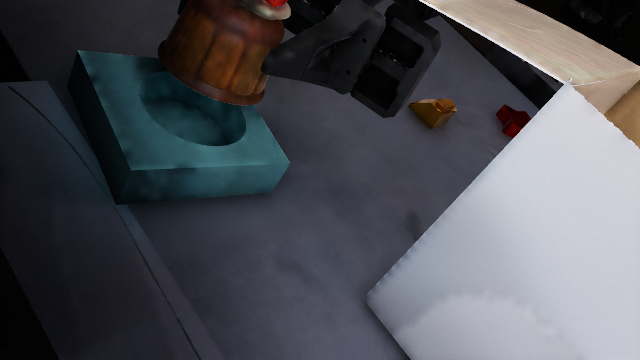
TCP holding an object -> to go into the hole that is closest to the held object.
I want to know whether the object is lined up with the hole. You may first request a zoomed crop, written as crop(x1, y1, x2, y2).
crop(90, 0, 350, 260)
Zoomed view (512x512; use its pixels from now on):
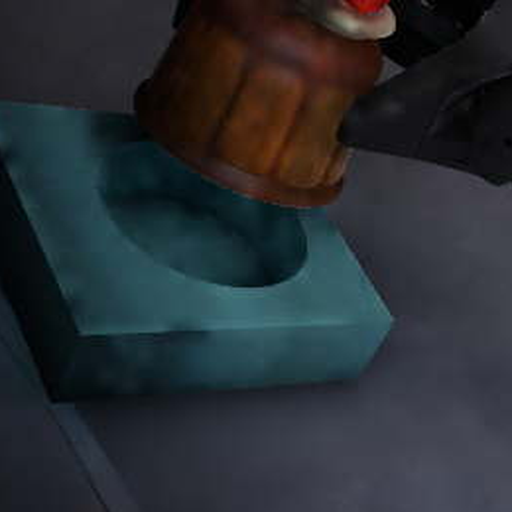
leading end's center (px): [238, 147]
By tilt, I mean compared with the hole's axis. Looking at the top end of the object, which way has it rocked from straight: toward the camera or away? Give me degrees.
Away from the camera, 8°
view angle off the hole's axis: 55°
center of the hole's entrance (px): [205, 211]
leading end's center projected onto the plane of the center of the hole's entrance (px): [211, 203]
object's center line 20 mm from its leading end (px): [265, 88]
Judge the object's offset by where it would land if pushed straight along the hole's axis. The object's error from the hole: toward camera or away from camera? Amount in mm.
Away from camera, 5.1 mm.
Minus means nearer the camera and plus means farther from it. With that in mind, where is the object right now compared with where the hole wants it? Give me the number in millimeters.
+5.1 mm
